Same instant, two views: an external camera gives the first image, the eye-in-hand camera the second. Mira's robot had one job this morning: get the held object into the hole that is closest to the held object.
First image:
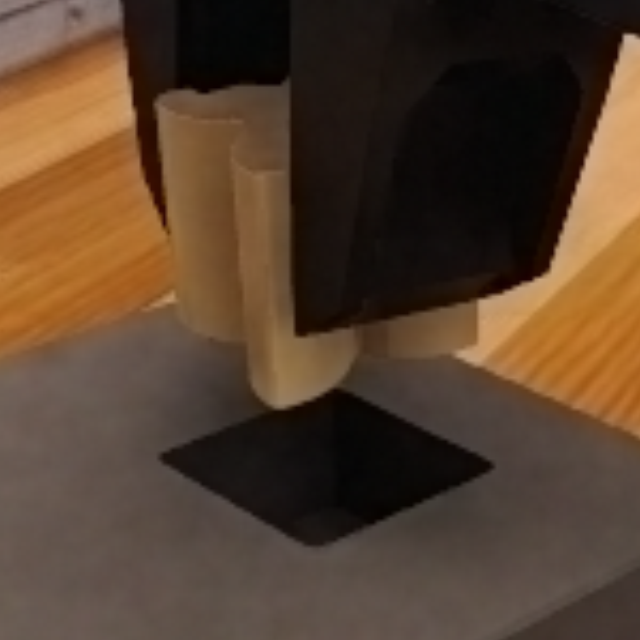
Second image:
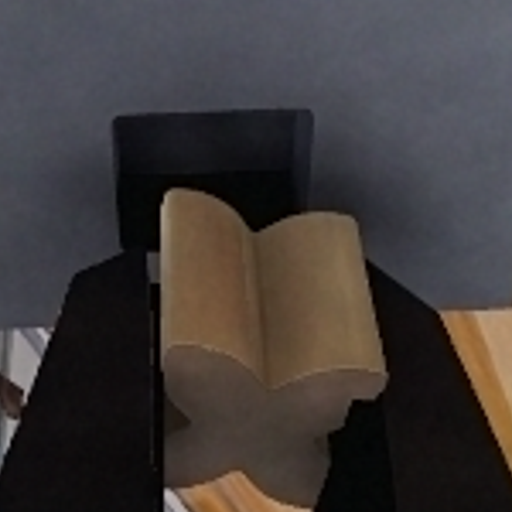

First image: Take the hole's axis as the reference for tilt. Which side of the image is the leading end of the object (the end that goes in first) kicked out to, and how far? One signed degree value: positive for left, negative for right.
-3.5°
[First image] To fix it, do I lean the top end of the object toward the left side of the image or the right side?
Right side
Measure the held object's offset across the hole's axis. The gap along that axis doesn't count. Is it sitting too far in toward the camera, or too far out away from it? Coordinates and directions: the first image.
Too far out away from it
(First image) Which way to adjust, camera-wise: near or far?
Near.
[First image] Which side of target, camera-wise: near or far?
Far.
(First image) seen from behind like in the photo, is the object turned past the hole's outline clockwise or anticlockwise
clockwise
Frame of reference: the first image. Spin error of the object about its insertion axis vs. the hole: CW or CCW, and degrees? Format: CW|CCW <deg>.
CW 13.4
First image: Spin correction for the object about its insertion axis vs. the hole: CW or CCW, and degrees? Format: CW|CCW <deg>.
CCW 13.4
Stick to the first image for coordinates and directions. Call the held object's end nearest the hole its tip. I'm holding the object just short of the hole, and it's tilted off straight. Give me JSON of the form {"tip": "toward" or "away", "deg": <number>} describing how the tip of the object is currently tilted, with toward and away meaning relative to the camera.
{"tip": "away", "deg": 5.0}
